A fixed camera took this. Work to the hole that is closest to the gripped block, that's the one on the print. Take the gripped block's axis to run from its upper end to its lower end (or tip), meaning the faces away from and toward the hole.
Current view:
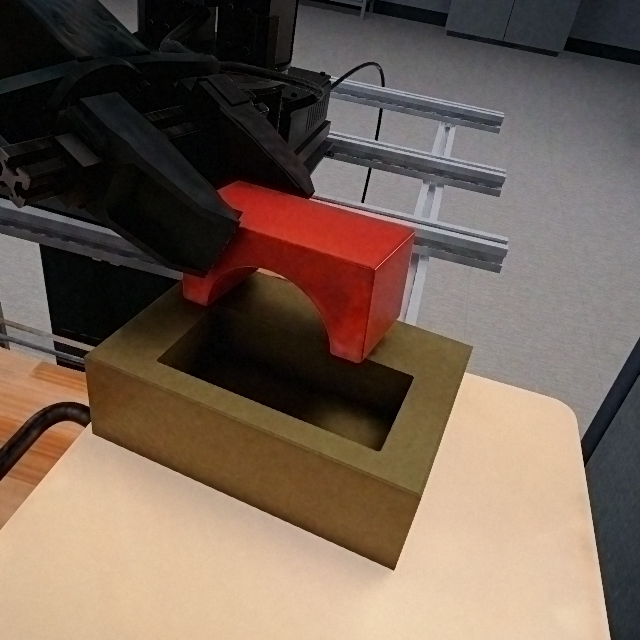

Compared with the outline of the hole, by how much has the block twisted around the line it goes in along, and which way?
Clockwise, 6°.
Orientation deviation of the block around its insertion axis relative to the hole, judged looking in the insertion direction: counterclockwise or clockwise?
clockwise
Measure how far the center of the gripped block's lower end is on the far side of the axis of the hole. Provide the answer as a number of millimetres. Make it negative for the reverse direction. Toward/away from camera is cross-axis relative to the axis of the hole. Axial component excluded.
+23.7
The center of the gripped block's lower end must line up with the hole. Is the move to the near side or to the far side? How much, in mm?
near side, 23.7 mm
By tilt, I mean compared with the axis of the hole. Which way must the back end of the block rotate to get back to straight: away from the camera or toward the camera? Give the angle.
Toward the camera, 2°
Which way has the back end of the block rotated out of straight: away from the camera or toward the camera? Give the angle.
Away from the camera, 2°
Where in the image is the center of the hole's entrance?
[288, 368]
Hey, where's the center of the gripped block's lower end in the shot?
[291, 308]
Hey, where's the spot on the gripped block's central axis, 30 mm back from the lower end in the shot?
[296, 217]
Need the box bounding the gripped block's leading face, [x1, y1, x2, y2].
[182, 263, 400, 366]
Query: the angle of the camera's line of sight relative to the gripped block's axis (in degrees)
58°
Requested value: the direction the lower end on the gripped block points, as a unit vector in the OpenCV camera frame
[-0.07, 0.83, 0.55]
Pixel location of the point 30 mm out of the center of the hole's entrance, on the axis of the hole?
[302, 277]
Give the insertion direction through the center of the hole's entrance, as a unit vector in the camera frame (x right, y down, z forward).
[-0.14, 0.81, 0.58]
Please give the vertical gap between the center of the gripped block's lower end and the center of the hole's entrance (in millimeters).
3.9 mm
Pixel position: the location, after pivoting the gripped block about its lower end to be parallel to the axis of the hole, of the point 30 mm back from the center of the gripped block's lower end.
[303, 220]
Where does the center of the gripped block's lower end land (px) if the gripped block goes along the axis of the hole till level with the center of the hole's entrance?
[289, 318]
